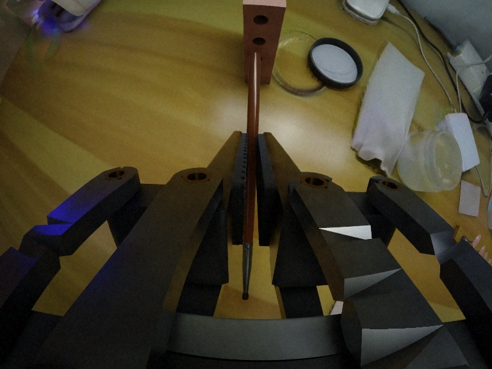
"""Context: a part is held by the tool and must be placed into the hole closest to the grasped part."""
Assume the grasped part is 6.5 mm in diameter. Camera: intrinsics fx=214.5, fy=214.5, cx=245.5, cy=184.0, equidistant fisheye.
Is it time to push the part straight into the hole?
No. Swing the part's rear end 8 deg closer to the camera, pivoting on its leading end. Shift the part 1.9 mm right and 2.6 mm closer to the camera. Then slide it straight in.
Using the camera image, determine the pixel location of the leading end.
(255, 53)
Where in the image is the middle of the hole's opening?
(259, 41)
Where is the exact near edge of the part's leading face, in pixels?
(255, 51)
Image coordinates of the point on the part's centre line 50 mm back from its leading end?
(252, 136)
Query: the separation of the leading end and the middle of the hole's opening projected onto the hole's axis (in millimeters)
8.0 mm
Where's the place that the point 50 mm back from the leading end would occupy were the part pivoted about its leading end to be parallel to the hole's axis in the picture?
(251, 133)
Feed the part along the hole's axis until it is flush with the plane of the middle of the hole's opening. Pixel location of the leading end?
(255, 43)
